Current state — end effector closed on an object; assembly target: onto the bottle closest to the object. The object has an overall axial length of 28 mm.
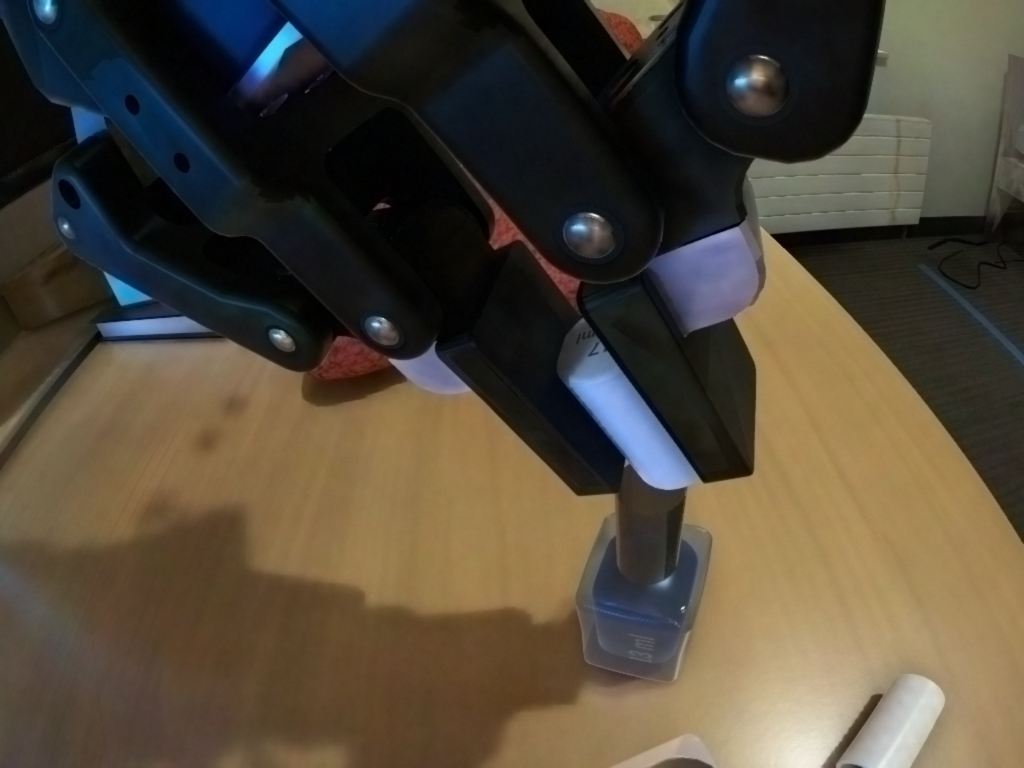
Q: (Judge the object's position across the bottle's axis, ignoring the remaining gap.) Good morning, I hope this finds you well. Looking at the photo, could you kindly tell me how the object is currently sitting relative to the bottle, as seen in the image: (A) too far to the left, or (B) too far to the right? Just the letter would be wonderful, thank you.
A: B
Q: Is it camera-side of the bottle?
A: No.
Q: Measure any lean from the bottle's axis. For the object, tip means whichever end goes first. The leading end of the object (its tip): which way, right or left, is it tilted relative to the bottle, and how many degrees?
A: Right, 25.3°
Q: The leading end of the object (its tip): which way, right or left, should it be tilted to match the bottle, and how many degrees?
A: Left, 25.3°
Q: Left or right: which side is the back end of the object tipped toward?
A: Left
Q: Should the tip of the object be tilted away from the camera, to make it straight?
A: No
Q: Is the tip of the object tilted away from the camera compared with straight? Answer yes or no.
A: yes
